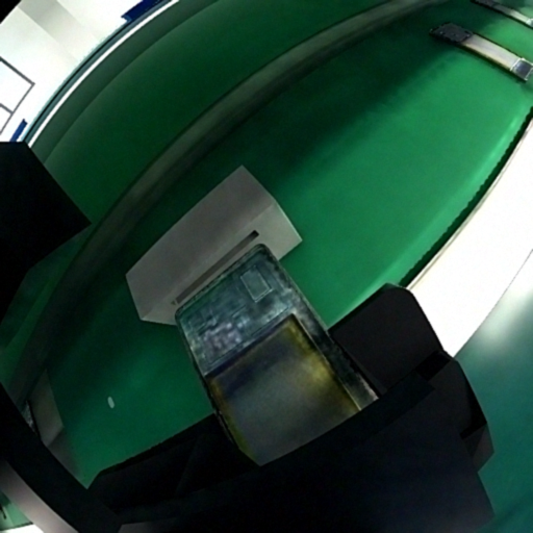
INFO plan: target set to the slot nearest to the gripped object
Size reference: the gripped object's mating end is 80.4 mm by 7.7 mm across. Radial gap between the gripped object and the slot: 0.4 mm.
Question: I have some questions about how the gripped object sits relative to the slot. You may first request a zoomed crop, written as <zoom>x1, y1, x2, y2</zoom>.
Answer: <zoom>80, 170, 380, 470</zoom>
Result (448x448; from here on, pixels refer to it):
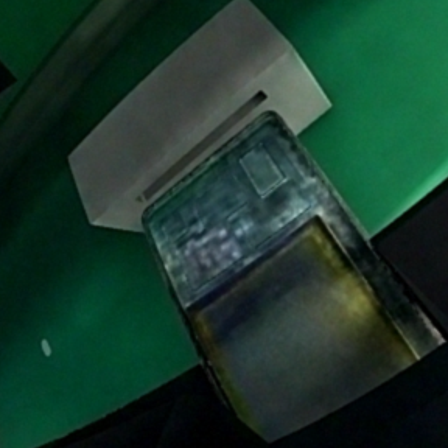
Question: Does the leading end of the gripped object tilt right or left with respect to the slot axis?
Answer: Right
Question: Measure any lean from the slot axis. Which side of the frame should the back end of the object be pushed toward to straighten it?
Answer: Right
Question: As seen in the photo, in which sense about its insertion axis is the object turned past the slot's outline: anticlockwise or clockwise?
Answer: clockwise
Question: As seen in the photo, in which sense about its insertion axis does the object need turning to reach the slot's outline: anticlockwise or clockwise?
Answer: anticlockwise
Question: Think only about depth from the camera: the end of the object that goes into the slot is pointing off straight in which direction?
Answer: Away from the camera
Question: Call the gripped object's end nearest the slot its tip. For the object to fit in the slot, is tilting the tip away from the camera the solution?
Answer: No
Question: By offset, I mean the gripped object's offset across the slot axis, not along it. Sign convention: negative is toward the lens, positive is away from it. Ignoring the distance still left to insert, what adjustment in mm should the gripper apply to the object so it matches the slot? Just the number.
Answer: 2.2
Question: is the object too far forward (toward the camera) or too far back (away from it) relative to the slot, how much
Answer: too far forward, 2.2 mm
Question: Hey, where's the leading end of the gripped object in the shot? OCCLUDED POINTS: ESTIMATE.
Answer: (204, 165)
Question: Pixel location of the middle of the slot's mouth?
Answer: (197, 150)
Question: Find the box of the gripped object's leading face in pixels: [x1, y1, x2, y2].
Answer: [140, 107, 275, 215]
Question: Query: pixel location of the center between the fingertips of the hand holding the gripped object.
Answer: (292, 322)
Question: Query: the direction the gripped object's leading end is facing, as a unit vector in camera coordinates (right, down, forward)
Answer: [-0.48, -0.69, 0.55]
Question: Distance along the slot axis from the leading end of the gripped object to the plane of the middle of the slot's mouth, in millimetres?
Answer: 9.9 mm
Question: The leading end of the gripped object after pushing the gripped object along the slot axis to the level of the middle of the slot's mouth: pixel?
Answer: (195, 148)
